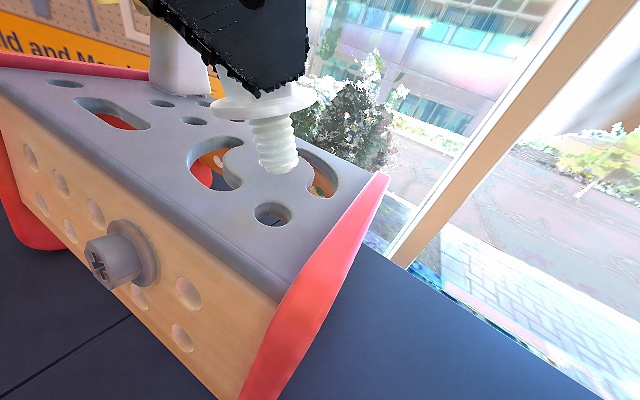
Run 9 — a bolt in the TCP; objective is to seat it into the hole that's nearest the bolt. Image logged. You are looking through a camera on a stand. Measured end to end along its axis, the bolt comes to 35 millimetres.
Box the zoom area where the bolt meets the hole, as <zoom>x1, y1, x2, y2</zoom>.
<zoom>180, 60, 420, 300</zoom>
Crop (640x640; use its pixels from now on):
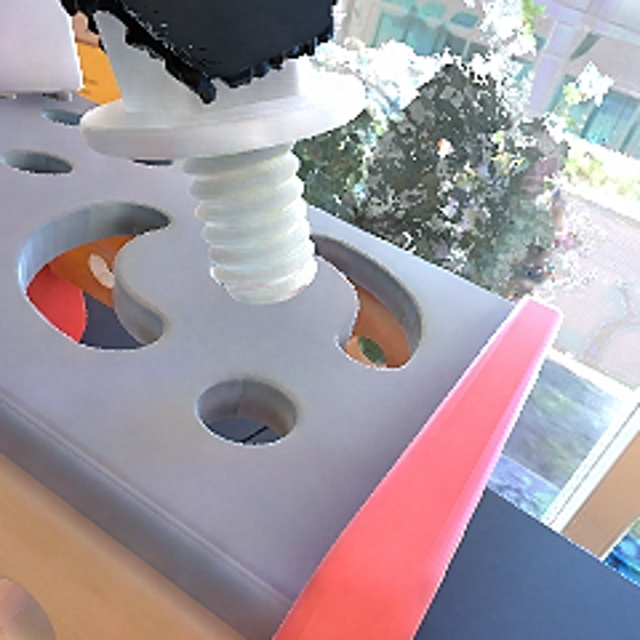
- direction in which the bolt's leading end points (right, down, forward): [0.08, 0.79, 0.61]
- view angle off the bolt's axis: 64 degrees
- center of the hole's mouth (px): (249, 408)
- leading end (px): (272, 284)
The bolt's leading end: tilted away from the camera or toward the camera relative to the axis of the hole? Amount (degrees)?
away, 3 degrees
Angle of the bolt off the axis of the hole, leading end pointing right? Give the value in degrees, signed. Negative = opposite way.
22
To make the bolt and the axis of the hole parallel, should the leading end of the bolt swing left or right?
left
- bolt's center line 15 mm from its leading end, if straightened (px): (293, 188)
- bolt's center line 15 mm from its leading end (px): (249, 185)
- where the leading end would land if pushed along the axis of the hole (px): (252, 378)
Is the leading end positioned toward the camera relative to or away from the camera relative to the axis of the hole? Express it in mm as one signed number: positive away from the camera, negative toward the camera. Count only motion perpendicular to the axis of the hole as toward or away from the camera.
8.1
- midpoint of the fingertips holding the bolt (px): (239, 59)
